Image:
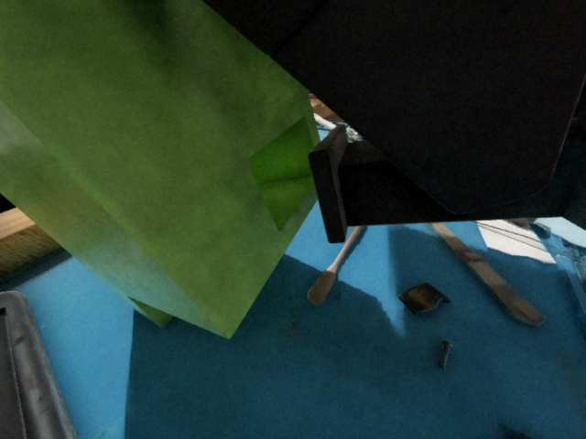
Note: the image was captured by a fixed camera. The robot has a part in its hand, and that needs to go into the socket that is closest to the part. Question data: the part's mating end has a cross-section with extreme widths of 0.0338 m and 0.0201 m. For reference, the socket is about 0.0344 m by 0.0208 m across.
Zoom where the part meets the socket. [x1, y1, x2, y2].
[190, 80, 460, 350]
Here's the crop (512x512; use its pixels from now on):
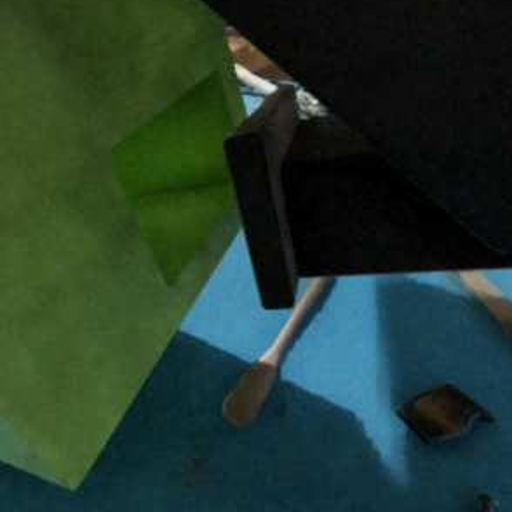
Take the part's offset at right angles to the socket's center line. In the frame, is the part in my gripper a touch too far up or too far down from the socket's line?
down
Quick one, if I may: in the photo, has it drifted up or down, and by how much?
Down, 3 mm
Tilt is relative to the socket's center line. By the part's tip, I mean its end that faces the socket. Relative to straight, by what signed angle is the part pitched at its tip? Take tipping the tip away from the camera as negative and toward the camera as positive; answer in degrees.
+8.0°
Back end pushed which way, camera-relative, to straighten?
Toward the camera.
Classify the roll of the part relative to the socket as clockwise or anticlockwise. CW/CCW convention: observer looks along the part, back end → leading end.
clockwise
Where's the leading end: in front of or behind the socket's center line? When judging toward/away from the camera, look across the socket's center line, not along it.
in front
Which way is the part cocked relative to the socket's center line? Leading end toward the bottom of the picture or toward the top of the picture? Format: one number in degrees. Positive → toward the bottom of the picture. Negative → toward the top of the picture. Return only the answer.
1.3
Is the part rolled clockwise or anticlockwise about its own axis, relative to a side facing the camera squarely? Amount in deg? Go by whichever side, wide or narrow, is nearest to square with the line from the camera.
15.7 deg anticlockwise
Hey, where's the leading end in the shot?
(268,179)
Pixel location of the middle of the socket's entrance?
(196,166)
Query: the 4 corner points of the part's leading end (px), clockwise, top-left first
(214,130), (274,87), (294,203), (259,313)
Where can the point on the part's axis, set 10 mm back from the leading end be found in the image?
(347,165)
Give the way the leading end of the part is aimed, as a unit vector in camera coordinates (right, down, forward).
[-0.91, 0.08, 0.41]
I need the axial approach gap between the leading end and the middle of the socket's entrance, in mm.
12
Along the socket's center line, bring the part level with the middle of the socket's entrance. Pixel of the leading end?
(194,190)
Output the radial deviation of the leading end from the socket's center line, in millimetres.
4
